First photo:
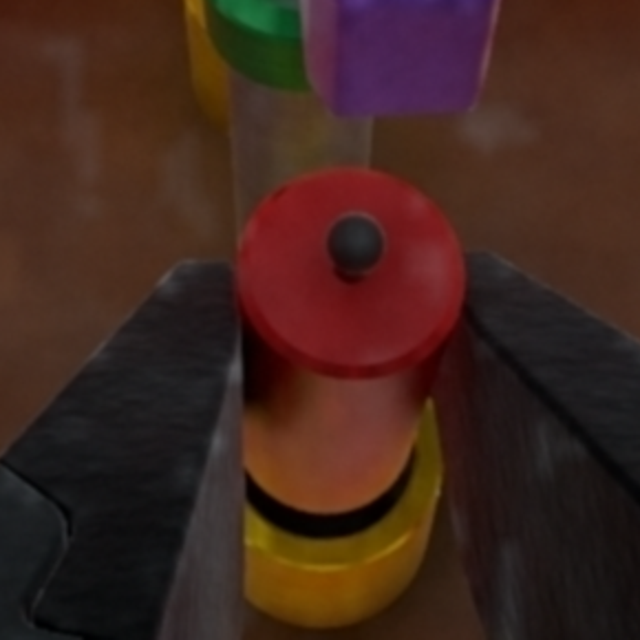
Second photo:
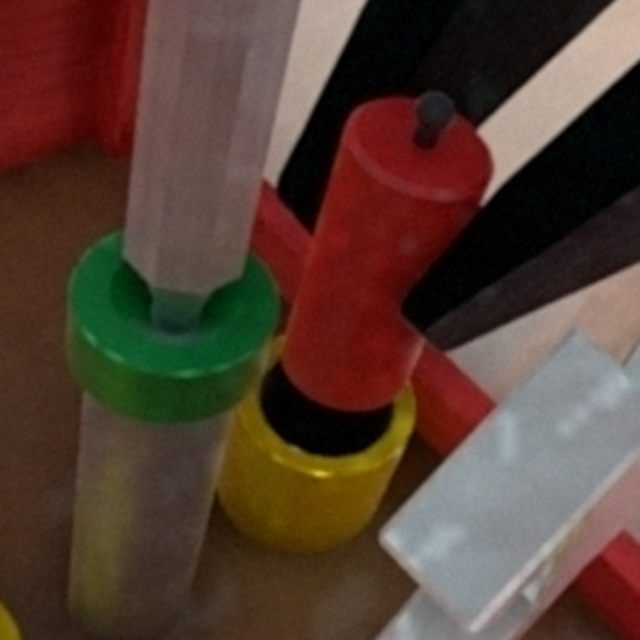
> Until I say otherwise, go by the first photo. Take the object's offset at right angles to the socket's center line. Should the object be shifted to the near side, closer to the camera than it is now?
No
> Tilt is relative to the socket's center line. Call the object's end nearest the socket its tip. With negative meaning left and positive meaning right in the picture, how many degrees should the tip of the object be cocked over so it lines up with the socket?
2°
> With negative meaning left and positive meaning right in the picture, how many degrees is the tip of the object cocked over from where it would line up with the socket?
-2°
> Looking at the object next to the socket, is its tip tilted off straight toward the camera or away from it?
Its tip is tilted off away from the camera.
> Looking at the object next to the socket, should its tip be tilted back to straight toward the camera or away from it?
Its tip should be tilted back toward the camera.
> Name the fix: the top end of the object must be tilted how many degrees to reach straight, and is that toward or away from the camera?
3 degrees away from the camera
